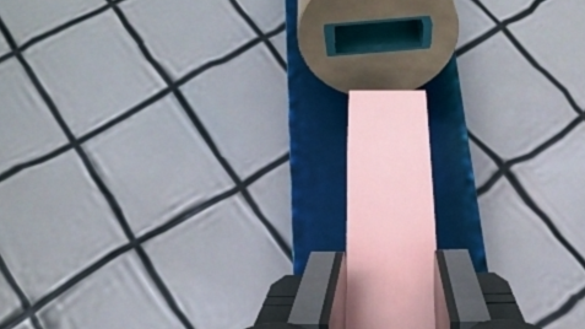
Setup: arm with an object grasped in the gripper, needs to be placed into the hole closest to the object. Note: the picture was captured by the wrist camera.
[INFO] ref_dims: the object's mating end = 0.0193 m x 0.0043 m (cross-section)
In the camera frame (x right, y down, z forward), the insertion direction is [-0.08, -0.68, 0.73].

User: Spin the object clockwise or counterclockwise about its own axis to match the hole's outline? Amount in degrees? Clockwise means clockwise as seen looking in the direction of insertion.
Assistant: Counterclockwise, 1°

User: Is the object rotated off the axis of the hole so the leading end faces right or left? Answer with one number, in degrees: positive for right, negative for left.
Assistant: 5

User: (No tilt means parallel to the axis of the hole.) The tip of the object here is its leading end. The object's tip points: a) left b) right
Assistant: b

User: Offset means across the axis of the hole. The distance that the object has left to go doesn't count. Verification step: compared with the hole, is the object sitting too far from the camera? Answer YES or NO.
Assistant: YES

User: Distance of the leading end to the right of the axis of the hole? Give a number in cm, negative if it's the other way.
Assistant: 0.05

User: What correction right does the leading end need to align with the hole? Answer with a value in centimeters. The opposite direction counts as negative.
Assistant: -0.05

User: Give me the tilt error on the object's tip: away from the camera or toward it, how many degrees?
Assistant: Toward the camera, 16°

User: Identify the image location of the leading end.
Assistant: (387,93)

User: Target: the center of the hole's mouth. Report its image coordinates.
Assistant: (378,36)

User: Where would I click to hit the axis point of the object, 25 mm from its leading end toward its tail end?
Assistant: (388,183)

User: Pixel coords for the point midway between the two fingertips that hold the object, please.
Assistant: (390,309)

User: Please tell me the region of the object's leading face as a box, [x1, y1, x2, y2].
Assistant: [349, 88, 426, 98]

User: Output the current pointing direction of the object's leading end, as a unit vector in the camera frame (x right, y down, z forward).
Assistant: [-0.01, -0.86, 0.51]

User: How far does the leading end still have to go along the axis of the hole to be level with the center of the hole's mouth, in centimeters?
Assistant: 2.13 cm

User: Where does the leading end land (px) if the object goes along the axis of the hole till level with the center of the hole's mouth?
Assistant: (381,43)

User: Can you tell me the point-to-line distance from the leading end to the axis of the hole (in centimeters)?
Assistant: 0.23 cm
